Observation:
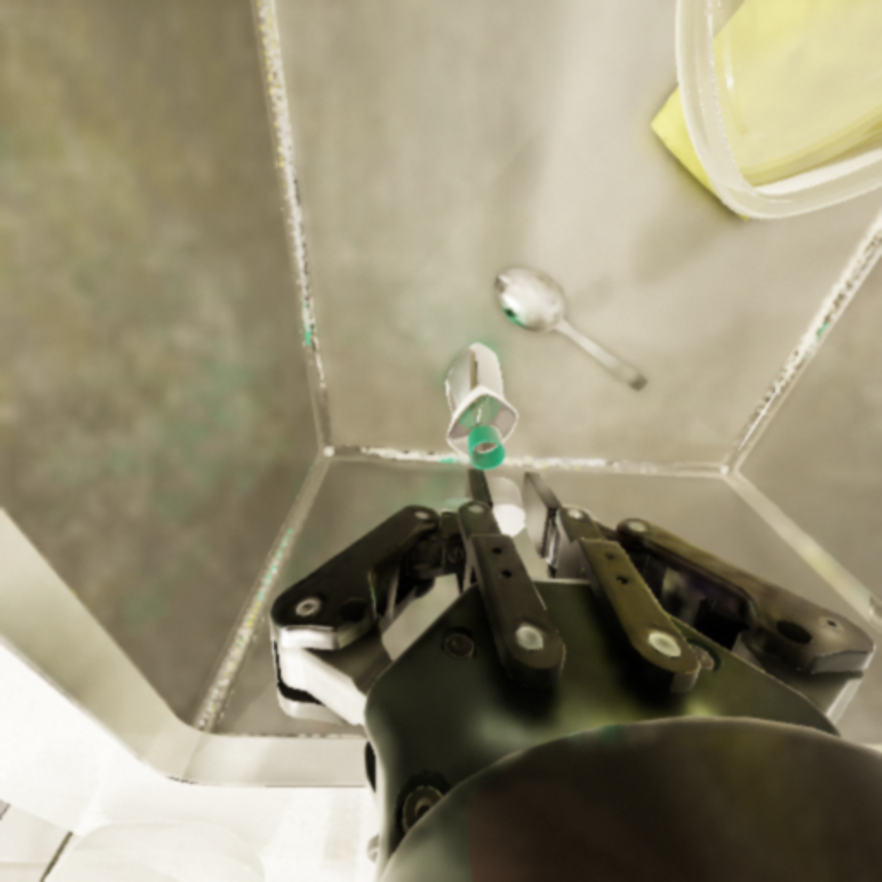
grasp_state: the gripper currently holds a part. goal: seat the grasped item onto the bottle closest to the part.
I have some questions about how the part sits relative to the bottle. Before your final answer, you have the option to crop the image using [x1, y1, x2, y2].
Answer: [390, 400, 570, 580]
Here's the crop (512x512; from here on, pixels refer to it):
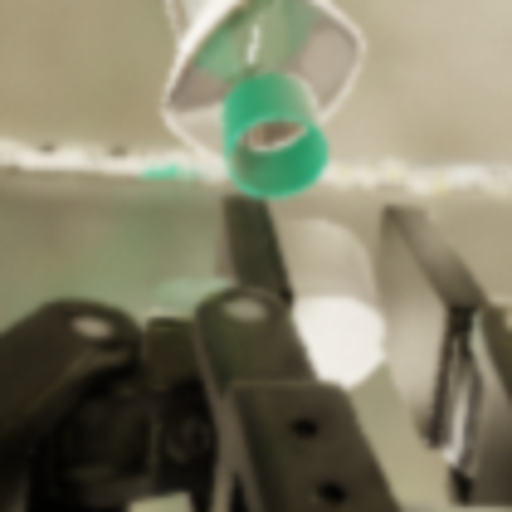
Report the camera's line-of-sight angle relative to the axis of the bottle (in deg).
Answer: 37
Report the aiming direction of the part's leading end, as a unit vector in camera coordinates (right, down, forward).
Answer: [-0.03, -0.56, 0.83]
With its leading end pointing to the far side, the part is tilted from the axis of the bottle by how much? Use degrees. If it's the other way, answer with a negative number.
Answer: -1
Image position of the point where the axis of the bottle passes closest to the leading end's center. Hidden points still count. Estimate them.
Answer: (295, 257)
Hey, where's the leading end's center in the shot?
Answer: (300, 270)
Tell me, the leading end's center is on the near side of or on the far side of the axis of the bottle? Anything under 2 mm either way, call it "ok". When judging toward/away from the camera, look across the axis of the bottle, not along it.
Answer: far side
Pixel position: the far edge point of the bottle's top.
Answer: (284, 197)
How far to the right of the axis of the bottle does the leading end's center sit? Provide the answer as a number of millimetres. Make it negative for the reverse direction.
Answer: 0
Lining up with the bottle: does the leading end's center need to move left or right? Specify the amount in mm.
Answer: 0 mm
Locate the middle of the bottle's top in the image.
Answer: (276, 157)
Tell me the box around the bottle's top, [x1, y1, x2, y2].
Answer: [225, 115, 327, 197]
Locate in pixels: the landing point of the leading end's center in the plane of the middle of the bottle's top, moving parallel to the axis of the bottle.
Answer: (280, 169)
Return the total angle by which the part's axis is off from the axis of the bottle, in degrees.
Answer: 2
